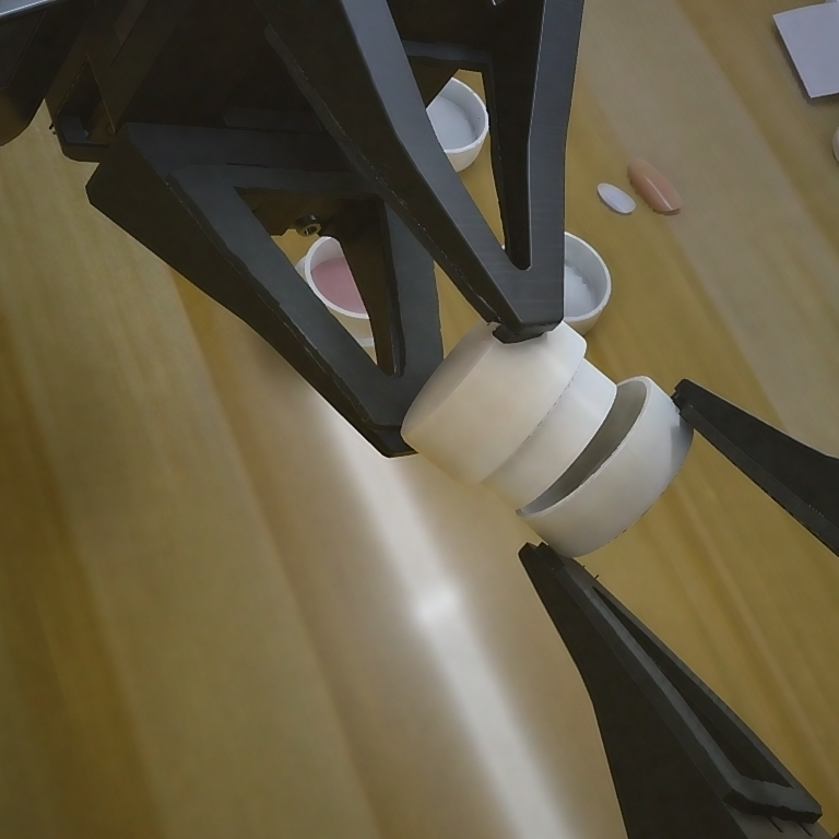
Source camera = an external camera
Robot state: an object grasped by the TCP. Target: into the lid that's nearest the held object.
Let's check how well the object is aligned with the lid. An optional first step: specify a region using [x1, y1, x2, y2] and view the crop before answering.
[410, 310, 710, 610]
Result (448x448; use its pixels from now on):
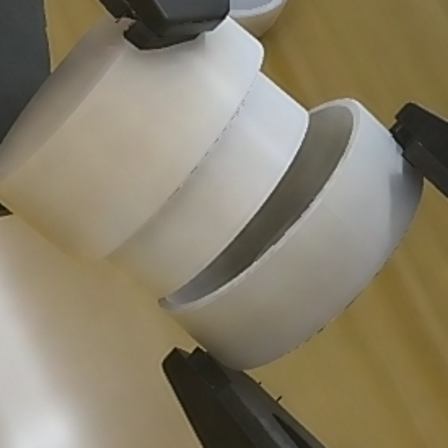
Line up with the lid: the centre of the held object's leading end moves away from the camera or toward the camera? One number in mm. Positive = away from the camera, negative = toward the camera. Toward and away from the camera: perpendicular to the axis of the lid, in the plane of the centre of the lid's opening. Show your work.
Leading end at [226, 203], lid at [256, 203]
Gap along the axis ≈ 1.8 mm
Pushed straight in, it lands at [237, 213]
Its miss has a component of 7.3 px away from the camera
Scale that way ≈ 2.49 px/mm
Offset = 7.3 / 2.49 = 2.9 mm
Answer: -2.9
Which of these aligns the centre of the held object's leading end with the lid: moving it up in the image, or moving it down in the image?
Up
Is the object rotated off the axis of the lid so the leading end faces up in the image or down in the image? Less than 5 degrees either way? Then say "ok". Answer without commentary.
ok
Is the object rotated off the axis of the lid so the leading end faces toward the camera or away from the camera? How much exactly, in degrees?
Toward, 4 degrees
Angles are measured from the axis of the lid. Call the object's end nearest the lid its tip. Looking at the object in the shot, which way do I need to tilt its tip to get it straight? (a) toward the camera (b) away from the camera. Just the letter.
b
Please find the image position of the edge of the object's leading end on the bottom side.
[149, 296]
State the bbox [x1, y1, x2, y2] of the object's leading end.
[148, 109, 308, 299]
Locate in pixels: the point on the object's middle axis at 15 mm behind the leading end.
[131, 123]
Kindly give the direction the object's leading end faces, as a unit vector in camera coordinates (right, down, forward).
[0.77, 0.63, 0.14]
